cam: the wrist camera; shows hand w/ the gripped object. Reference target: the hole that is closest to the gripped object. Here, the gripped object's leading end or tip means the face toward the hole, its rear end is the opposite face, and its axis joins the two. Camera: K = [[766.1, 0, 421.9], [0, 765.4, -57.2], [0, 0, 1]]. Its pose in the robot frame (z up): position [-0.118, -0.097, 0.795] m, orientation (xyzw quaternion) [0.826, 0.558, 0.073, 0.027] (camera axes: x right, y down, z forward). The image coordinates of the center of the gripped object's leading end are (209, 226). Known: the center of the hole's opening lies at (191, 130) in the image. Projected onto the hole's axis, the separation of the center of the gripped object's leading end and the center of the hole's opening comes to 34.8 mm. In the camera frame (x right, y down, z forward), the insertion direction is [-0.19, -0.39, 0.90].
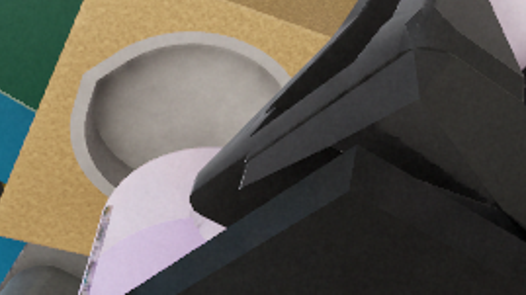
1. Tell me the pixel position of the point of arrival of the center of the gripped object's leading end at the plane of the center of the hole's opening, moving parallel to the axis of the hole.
(214, 155)
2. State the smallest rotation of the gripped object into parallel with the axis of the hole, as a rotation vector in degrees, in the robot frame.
[-2, 0, 0]
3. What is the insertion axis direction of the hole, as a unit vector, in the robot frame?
[-0.29, 0.00, -0.96]
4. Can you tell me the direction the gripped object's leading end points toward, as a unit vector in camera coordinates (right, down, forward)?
[-0.17, -0.40, 0.90]
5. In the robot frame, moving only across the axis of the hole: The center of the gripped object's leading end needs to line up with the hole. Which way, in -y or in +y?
-y
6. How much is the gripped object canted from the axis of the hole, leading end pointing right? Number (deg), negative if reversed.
1.3
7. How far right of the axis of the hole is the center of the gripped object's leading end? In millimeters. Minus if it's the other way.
8.6
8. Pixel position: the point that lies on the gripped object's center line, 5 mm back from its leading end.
(207, 238)
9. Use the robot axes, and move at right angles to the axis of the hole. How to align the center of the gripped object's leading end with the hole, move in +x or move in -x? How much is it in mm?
12.4 mm -x
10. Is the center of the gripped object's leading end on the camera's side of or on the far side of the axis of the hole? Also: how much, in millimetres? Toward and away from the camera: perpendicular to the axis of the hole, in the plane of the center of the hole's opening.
10.0 mm to the far side
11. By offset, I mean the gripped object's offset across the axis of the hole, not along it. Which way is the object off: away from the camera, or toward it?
away
